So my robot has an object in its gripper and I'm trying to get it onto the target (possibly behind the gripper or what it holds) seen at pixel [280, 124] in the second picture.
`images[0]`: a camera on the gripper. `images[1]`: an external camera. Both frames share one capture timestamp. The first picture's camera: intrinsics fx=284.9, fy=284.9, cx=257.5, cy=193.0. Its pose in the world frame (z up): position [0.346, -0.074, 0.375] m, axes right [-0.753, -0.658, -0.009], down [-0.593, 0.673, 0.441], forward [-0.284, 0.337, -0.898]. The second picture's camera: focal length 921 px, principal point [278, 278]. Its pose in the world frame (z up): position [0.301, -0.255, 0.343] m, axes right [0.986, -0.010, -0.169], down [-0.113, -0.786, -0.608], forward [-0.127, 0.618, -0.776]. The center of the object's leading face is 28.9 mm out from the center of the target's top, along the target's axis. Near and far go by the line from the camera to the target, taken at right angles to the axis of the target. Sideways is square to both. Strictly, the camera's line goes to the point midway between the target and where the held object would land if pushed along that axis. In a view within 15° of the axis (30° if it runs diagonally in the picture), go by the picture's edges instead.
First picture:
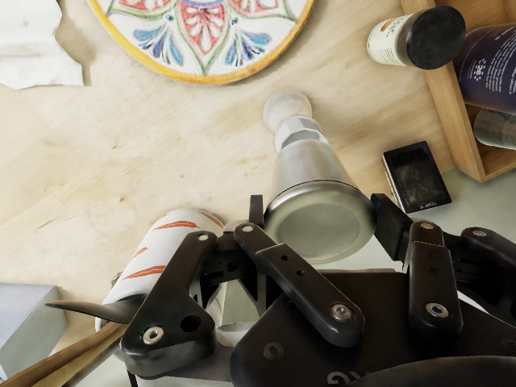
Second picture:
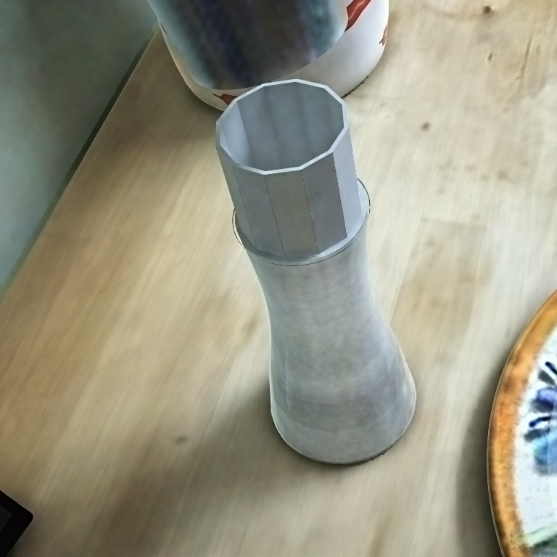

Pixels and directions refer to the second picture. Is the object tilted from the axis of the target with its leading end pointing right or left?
right
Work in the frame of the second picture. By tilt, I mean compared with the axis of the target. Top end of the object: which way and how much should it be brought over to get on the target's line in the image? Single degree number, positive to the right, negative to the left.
8°
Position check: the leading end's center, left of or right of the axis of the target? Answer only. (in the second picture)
right
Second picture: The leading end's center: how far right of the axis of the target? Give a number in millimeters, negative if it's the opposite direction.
1.6
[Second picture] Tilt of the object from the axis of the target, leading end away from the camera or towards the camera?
towards
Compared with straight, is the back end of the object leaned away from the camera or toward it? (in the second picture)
Away from the camera
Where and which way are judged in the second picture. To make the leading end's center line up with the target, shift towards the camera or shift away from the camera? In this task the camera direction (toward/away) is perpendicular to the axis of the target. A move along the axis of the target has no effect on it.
towards
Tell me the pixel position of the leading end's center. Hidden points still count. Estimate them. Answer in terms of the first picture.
[305, 167]
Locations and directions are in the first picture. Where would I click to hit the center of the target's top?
[304, 153]
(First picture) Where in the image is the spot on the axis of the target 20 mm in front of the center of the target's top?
[307, 161]
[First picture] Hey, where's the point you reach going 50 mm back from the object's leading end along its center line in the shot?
[315, 216]
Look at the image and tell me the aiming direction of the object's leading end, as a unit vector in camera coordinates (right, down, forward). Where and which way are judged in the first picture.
[0.01, -0.65, 0.76]
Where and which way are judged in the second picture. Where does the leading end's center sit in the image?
[267, 42]
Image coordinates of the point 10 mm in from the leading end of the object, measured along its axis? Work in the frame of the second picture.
[255, 11]
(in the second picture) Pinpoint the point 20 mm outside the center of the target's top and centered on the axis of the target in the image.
[269, 74]
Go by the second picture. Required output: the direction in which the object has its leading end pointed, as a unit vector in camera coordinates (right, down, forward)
[0.33, 0.72, 0.61]
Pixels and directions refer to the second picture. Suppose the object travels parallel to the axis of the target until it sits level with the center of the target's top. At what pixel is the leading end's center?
[284, 117]
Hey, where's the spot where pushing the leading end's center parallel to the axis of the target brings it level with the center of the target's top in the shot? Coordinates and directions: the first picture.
[300, 155]
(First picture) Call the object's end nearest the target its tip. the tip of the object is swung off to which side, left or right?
right
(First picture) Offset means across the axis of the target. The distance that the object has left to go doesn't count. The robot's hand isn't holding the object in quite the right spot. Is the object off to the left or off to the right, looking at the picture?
It's off to the left.
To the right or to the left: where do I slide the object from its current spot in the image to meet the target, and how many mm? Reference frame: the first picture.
To the right, 3.1 mm
